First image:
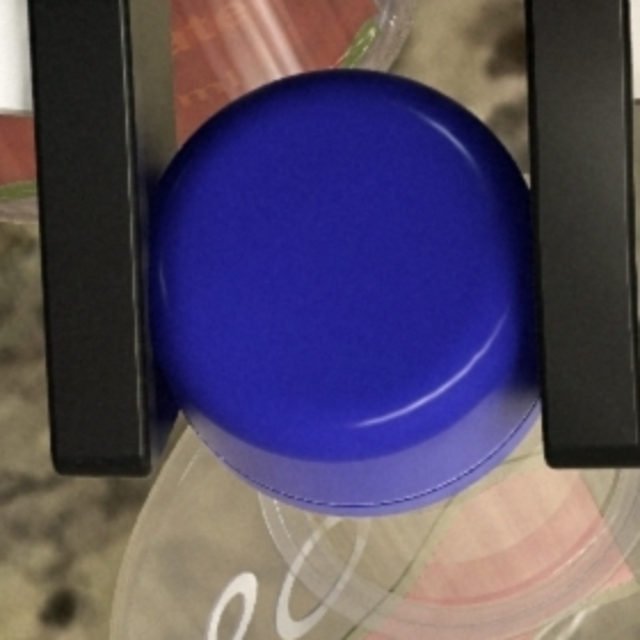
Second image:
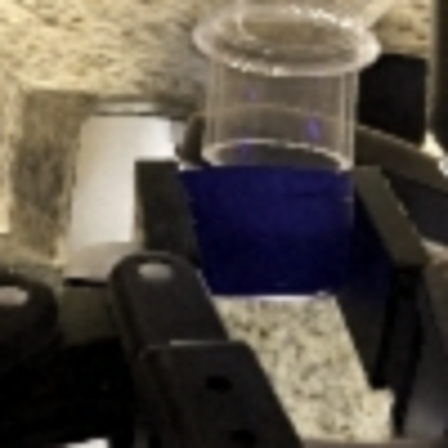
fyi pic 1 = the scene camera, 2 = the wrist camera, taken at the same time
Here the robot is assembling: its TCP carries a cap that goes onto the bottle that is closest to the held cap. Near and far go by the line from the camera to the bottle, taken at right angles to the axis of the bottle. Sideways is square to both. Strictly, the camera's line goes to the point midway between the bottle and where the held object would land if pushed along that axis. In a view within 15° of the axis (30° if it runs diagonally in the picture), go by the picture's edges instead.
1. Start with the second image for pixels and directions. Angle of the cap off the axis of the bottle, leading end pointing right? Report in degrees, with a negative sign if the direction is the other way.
-4
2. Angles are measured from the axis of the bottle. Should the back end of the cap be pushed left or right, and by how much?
Left, 4°
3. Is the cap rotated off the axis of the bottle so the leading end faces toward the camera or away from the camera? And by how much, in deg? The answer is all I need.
toward, 7°
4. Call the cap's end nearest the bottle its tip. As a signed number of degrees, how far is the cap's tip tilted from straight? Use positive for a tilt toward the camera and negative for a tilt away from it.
+7°
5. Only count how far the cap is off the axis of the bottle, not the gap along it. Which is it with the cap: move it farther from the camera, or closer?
Move it farther from the camera, 2.0 mm.
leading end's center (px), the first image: [364, 320]
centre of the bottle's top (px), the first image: [406, 353]
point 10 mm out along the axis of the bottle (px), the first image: [379, 306]
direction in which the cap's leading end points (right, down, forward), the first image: [0.20, 0.22, 0.95]
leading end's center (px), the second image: [262, 175]
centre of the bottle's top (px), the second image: [276, 160]
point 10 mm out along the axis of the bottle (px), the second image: [271, 219]
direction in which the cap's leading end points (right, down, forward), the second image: [0.03, -1.00, 0.00]
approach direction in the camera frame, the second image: [0.11, -0.99, 0.12]
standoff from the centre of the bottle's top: 3.1 mm
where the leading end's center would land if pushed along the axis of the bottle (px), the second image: [263, 156]
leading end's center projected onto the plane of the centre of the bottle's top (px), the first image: [373, 334]
